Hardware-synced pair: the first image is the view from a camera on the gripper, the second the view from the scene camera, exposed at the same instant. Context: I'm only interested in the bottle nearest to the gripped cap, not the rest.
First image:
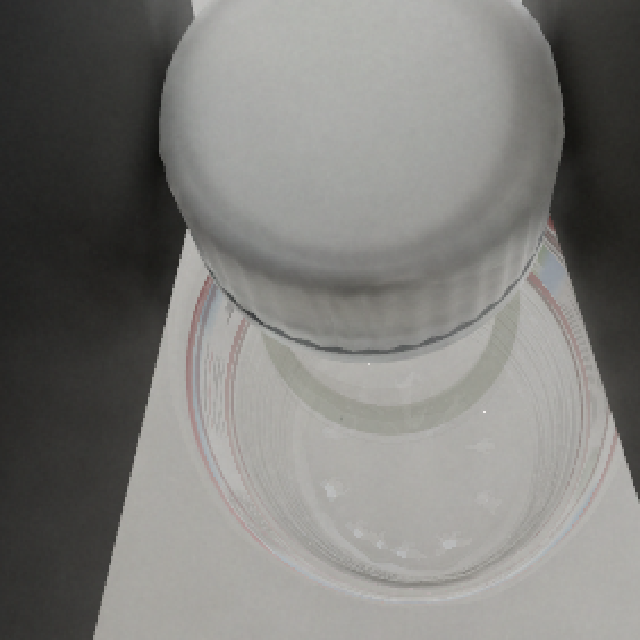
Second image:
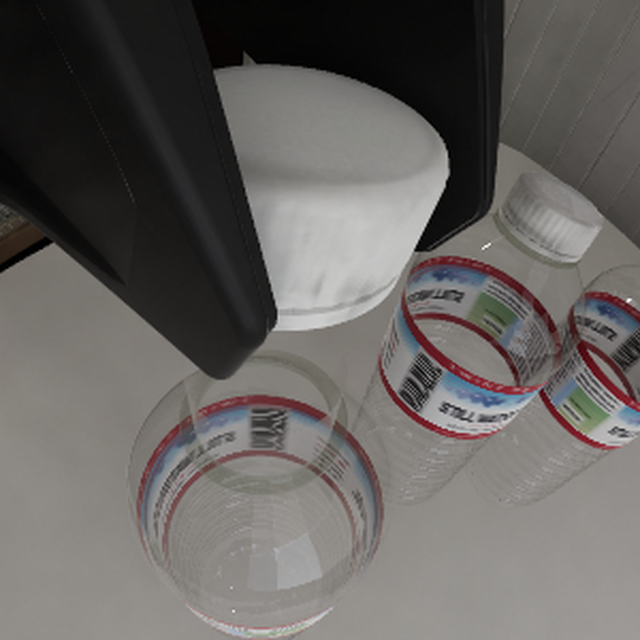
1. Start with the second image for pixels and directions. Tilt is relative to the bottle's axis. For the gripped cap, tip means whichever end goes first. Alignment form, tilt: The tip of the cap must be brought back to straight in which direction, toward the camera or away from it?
The tip must be brought back 5° toward the camera.

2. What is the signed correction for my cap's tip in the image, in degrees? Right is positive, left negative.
4°
